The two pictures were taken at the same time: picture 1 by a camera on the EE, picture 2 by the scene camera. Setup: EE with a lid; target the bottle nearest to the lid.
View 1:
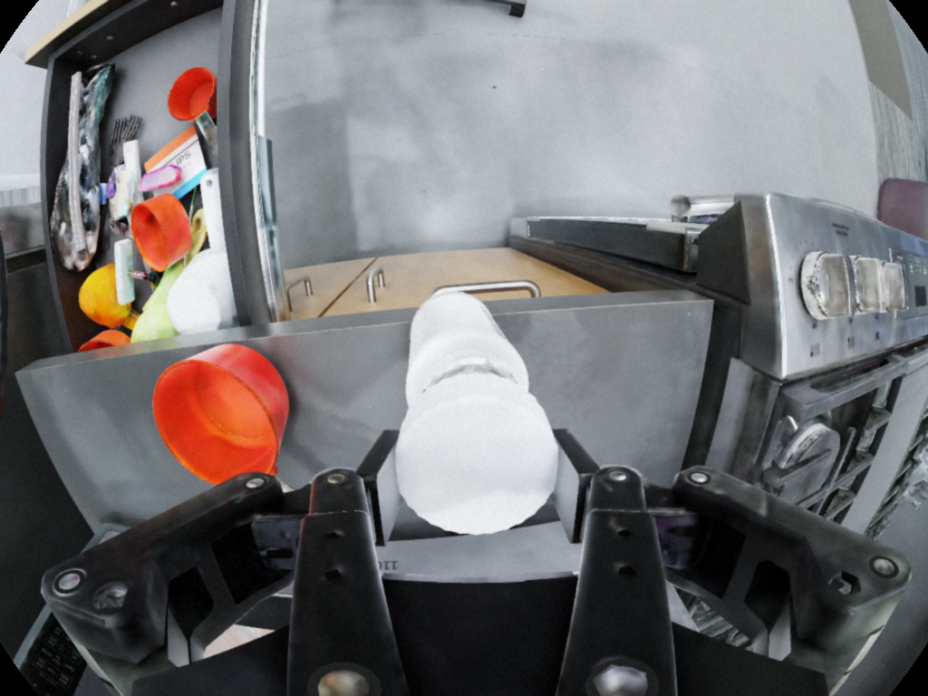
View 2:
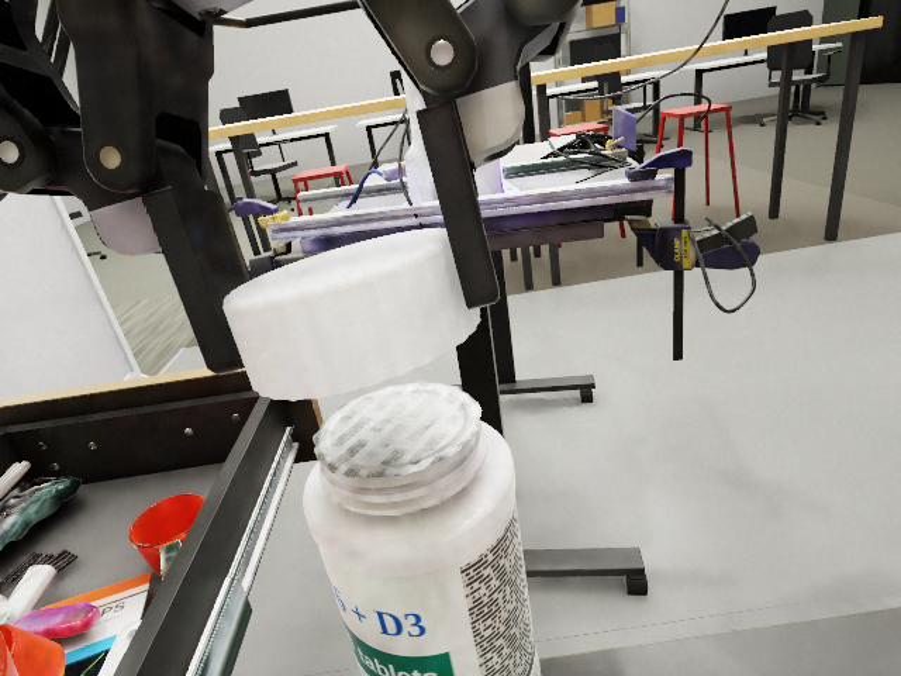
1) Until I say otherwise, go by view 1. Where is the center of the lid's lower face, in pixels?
(475, 443)
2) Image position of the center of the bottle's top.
(472, 407)
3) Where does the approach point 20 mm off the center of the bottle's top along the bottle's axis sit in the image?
(480, 435)
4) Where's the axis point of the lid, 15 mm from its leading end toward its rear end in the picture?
(476, 467)
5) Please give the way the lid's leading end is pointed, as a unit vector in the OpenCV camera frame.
[0.00, -0.25, 0.97]
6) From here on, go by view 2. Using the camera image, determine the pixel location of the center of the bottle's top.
(396, 421)
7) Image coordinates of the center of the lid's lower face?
(368, 344)
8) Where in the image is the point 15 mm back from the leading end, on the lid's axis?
(347, 280)
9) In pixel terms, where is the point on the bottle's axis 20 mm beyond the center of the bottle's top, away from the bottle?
(379, 347)
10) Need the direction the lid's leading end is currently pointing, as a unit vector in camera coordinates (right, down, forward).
[0.25, 0.92, 0.31]
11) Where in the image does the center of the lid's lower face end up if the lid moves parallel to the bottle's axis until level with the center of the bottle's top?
(388, 426)
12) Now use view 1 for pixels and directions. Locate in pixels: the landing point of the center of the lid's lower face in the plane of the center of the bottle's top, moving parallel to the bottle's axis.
(467, 412)
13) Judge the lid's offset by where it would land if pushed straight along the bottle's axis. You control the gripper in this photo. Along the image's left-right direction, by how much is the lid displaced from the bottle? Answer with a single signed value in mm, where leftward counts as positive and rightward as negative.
+2.2 mm
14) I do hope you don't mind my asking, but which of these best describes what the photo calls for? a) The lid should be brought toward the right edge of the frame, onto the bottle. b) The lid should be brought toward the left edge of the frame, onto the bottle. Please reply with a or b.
a
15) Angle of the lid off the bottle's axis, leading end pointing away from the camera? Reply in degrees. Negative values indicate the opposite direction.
+7.1
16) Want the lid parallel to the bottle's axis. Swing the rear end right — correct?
Yes
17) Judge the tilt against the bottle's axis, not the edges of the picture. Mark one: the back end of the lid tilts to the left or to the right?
left
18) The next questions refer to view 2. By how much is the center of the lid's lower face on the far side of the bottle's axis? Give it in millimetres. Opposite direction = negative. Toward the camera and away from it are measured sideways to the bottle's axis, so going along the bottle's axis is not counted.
-1.4
